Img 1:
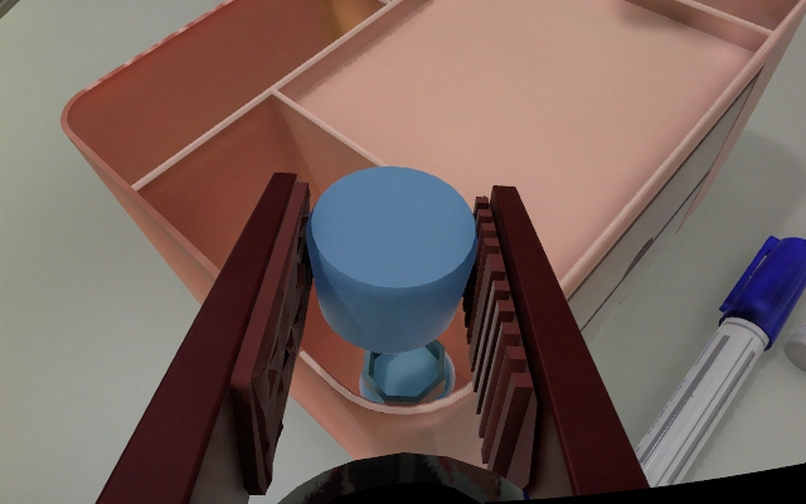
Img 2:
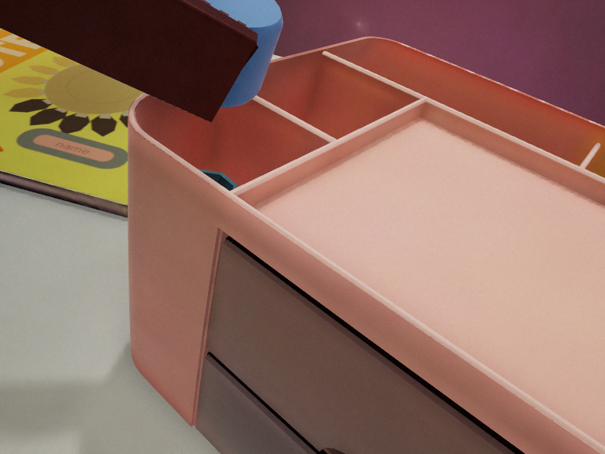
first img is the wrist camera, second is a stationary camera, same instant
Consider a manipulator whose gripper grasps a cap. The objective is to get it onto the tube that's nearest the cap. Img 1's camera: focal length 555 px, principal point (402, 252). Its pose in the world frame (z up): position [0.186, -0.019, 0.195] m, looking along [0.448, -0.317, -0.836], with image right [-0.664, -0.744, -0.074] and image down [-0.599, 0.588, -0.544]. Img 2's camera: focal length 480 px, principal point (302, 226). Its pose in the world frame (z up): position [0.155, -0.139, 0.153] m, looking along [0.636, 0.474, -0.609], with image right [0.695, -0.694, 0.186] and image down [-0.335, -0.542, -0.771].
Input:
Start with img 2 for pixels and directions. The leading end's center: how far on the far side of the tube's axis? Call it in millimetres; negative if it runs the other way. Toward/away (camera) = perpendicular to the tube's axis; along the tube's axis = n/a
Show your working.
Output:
Img 2: leading end at (210, 78), tube at (204, 187)
Img 1: leading end at (388, 297), tube at (404, 361)
Let g be the gap along the axis, d the offset away from img 2's camera, and s the offset to the right in img 2
s ≈ -0.5 mm
In img 2 it looks 27.7 mm out along the axis: 0.82 g + 0.57 d = 27.7
In img 1 it looks -0.7 mm across the axis (right is positive): -0.99 d + 0.11 s = -0.7
Solving: g = 33.3 mm, d = 0.7 mm
Answer: 0.7

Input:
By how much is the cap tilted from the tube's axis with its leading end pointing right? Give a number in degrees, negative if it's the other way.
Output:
-6

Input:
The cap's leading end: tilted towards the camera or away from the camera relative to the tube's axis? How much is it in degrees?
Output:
away, 8 deg

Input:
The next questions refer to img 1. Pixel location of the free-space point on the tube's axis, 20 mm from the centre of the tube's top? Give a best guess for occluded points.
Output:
(397, 325)

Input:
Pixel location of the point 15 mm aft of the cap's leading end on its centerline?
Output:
(392, 245)

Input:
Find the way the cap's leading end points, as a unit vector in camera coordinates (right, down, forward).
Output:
[-0.06, 0.64, 0.77]

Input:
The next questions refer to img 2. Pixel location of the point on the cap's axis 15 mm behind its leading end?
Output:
(220, 22)

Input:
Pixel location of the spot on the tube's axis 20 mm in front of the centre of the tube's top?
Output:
(208, 127)

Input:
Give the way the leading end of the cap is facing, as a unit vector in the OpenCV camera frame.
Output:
[-0.30, 0.66, 0.69]

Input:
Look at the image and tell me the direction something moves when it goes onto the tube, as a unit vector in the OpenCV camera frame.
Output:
[-0.19, 0.77, 0.61]

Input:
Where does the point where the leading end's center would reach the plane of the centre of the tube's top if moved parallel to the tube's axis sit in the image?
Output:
(202, 186)

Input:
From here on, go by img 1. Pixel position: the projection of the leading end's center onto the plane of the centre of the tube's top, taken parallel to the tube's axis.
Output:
(401, 363)

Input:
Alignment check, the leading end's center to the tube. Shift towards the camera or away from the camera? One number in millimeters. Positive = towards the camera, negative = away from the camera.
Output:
-0.5
